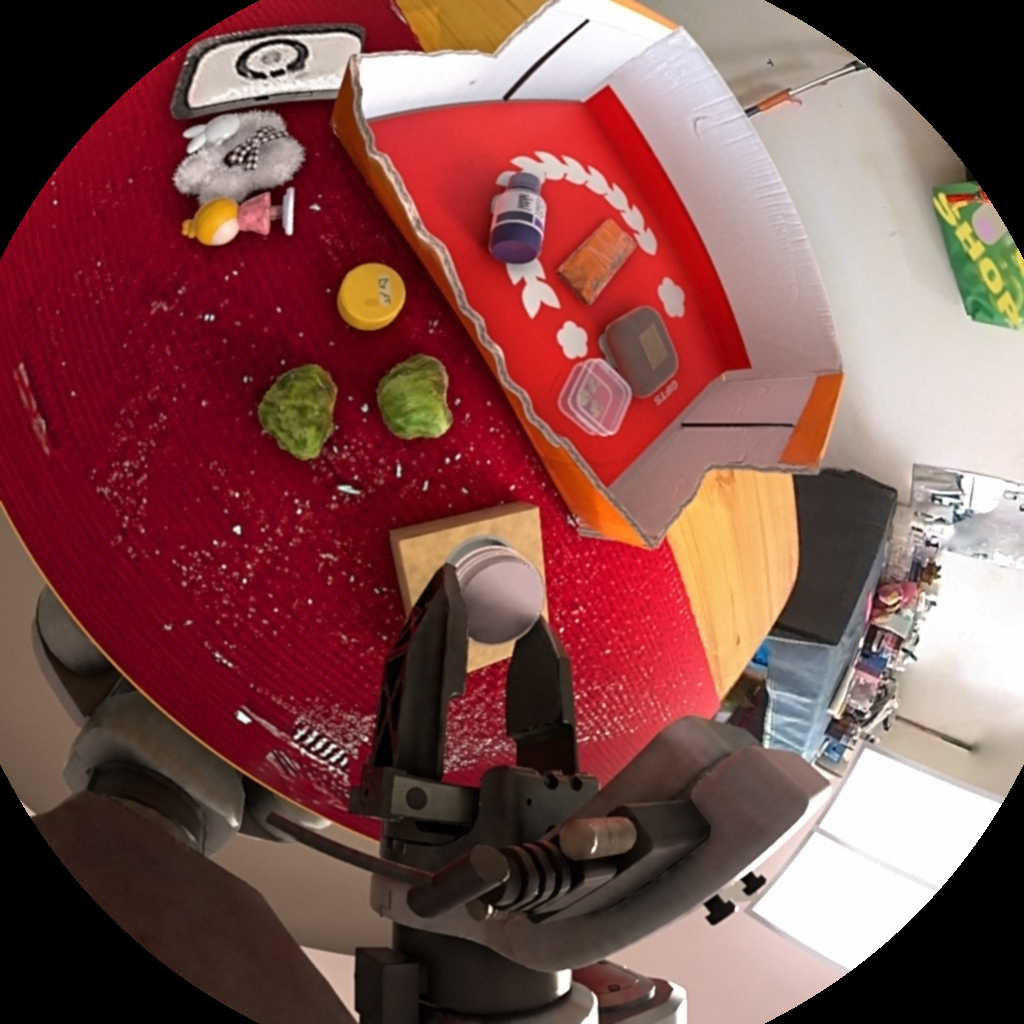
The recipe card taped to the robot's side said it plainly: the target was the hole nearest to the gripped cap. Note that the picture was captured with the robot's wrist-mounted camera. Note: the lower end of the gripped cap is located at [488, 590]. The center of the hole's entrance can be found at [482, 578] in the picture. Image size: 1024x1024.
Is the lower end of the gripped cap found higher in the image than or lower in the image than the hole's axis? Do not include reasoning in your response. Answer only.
Higher
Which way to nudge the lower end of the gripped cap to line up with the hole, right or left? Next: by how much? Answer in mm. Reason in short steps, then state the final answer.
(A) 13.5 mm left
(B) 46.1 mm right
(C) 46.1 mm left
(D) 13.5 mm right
Leading end at [488, 590], hole at [482, 578]
Gap along the axis ≈ 36.1 mm
Pushed straight in, it lands at [456, 565]
Its miss has a component of 25.7 px left
Scale that way ≈ 1.9 px/mm
Offset = 25.7 / 1.9 = 13.5 mm
Answer: D
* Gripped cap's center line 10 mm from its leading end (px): [498, 600]
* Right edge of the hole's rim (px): [517, 572]
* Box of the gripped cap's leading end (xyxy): [442, 545, 531, 631]
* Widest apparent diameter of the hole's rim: 82 px
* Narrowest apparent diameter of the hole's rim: 70 px
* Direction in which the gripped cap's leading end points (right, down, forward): [-0.42, -0.24, 0.88]
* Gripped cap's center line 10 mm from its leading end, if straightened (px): [500, 598]
